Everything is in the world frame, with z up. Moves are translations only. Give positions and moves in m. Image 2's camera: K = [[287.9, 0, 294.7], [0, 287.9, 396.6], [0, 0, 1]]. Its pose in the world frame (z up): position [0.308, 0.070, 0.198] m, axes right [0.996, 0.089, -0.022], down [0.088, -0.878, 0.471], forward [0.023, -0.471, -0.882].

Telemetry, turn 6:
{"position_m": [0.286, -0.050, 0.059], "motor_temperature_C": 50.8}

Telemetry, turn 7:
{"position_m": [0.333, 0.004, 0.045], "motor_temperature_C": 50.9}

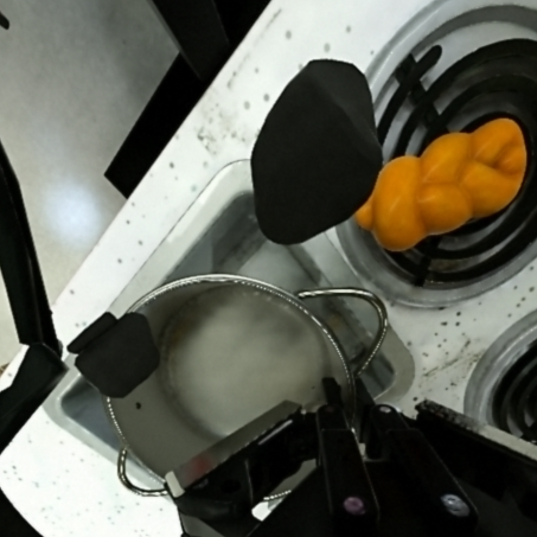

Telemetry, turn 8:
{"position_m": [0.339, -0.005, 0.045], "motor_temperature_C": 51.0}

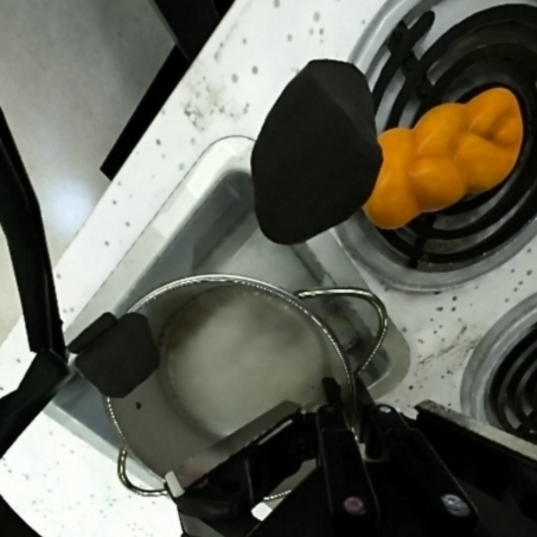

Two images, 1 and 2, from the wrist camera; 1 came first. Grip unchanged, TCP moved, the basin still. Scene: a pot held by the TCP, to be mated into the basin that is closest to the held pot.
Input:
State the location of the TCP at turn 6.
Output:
[0.286, -0.050, 0.059]
